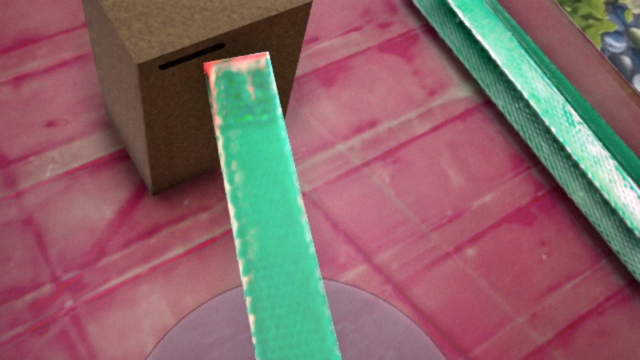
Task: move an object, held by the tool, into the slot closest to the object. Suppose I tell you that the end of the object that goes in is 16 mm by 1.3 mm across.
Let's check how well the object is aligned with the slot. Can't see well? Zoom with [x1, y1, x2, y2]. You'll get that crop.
[150, 0, 480, 330]
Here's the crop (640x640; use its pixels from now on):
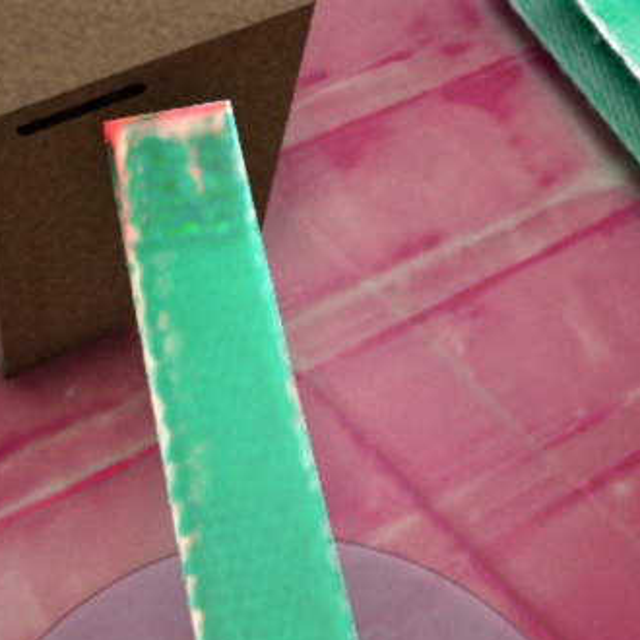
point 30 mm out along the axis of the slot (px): [208, 307]

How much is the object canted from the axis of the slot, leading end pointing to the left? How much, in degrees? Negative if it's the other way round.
-16.2

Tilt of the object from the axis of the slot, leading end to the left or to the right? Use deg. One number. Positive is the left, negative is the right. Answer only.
-16.2
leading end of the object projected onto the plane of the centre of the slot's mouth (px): [146, 82]
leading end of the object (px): [166, 112]

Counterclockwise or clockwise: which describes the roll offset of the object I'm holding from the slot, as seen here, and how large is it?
Counterclockwise, 6.2°.

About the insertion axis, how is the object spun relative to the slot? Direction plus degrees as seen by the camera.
CCW 6.2°
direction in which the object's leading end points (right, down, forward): [-0.25, -0.87, 0.43]
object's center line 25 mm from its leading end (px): [209, 290]
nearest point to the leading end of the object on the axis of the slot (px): [102, 140]

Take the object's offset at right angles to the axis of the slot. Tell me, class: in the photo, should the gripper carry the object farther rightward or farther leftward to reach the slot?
It should carry it farther leftward.

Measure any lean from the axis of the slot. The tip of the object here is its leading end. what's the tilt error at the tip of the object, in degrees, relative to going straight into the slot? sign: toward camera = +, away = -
-8.1°

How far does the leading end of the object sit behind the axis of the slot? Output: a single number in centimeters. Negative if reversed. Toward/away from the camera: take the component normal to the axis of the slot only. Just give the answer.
0.25

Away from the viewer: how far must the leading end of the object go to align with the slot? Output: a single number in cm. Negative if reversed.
-0.25
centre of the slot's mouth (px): [82, 109]
